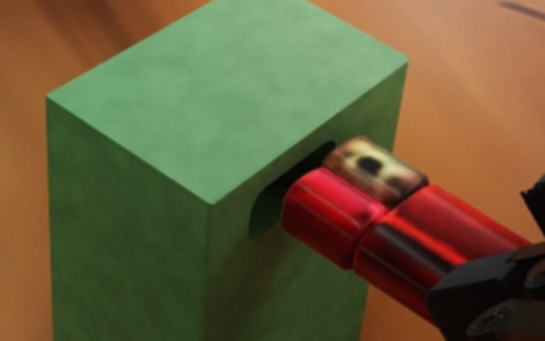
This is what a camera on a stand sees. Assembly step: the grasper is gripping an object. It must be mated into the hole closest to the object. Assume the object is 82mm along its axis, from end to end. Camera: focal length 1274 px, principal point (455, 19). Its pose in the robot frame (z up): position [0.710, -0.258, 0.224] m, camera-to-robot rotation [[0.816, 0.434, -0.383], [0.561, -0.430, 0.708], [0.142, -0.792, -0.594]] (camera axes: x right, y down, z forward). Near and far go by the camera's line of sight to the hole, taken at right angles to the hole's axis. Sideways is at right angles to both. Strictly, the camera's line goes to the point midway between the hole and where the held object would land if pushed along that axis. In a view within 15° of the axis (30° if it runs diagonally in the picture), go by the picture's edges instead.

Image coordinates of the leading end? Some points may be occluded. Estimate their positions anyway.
(317, 176)

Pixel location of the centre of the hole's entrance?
(293, 188)

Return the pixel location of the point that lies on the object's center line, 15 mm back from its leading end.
(388, 221)

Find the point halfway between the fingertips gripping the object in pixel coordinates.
(500, 275)

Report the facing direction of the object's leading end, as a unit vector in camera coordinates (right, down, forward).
[-0.81, -0.44, 0.39]

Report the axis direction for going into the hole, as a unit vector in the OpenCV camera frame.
[-0.82, -0.43, 0.38]

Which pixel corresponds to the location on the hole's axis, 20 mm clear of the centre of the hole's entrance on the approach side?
(388, 249)

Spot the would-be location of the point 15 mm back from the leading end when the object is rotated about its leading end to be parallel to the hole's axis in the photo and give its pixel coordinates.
(388, 220)

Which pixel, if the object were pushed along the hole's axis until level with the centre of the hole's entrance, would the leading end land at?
(307, 170)

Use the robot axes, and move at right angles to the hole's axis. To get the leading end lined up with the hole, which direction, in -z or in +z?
-z

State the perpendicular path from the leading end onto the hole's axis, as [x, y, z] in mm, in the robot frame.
[0.0, -3.3, -1.9]

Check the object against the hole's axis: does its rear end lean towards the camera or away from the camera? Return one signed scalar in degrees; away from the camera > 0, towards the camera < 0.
-0.6

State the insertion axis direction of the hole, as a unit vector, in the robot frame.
[-1.00, 0.00, 0.00]

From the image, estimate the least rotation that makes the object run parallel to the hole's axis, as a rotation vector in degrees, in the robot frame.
[0, 0, 1]

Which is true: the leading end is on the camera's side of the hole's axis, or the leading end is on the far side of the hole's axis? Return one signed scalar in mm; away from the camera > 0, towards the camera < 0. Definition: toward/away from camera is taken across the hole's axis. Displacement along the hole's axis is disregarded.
0.6
